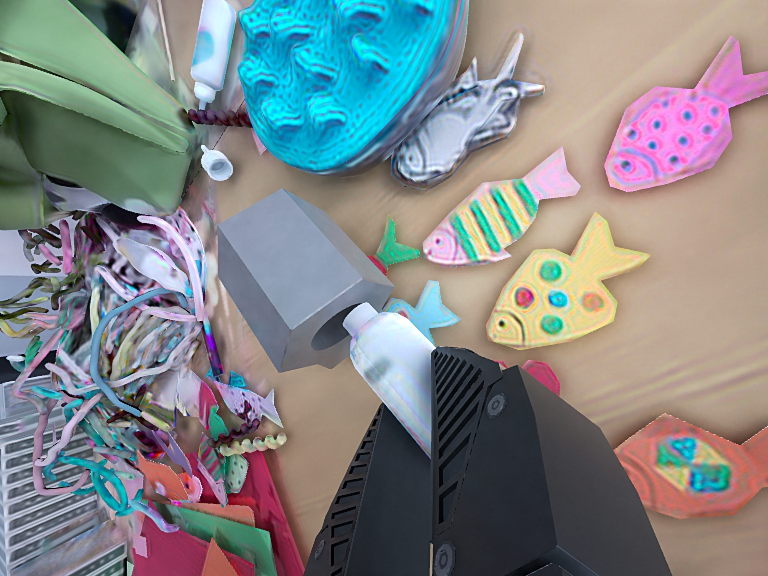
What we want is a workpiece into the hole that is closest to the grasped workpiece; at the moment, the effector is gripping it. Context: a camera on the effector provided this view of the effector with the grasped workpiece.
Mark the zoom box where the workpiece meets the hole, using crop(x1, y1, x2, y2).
crop(280, 230, 490, 440)
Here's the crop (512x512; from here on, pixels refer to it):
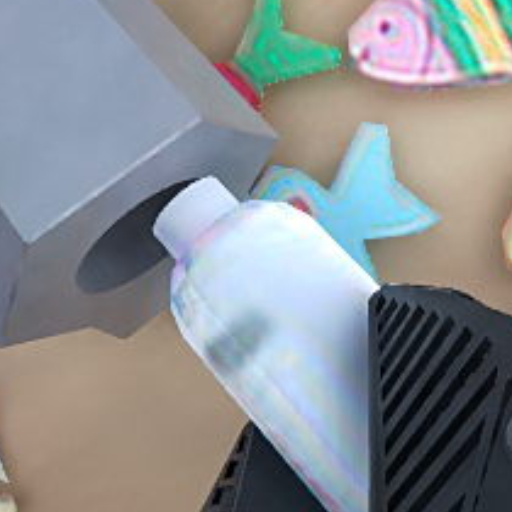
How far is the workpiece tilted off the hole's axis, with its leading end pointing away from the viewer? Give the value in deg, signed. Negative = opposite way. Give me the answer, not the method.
-2
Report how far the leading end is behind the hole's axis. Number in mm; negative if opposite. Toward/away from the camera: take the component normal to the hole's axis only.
-4
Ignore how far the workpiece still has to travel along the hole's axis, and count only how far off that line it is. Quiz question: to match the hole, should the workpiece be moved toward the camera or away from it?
Away from it
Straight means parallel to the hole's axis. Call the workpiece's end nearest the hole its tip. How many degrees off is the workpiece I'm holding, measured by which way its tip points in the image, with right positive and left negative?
-2°
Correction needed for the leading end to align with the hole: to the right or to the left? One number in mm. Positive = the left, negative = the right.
9
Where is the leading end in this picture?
(185, 206)
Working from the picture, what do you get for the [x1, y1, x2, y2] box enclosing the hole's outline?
[75, 178, 213, 293]
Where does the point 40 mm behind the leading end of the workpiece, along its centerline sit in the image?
(335, 372)
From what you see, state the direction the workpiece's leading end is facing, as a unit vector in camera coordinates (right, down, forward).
[-0.66, -0.67, 0.33]
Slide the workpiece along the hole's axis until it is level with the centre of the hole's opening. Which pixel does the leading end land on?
(181, 200)
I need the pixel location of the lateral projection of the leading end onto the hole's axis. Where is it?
(152, 243)
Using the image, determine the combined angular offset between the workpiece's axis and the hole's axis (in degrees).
3 deg
